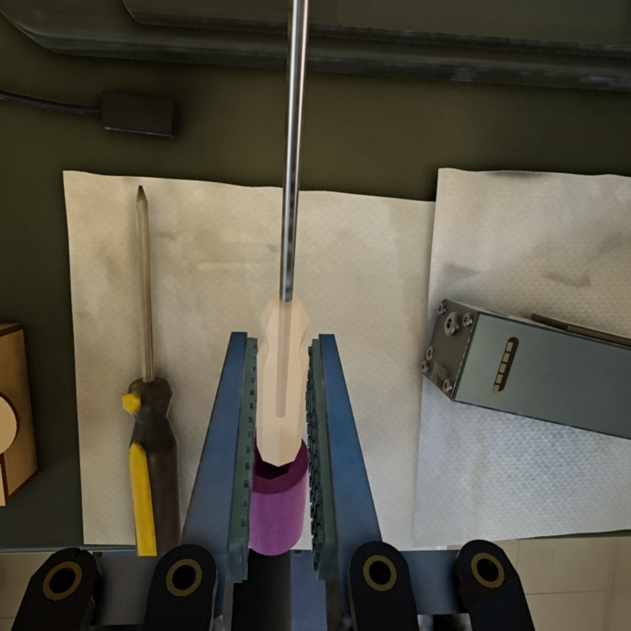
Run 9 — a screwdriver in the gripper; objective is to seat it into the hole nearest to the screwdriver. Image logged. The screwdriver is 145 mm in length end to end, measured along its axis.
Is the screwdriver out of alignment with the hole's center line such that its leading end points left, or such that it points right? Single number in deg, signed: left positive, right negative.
2
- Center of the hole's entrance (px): [270, 457]
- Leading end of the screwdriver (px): [278, 448]
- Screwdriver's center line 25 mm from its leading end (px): [280, 408]
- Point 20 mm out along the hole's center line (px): [269, 428]
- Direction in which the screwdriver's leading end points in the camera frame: [-0.08, 0.72, 0.69]
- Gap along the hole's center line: 7.4 mm
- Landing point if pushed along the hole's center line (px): [278, 458]
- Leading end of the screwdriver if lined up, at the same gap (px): [270, 446]
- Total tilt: 2°
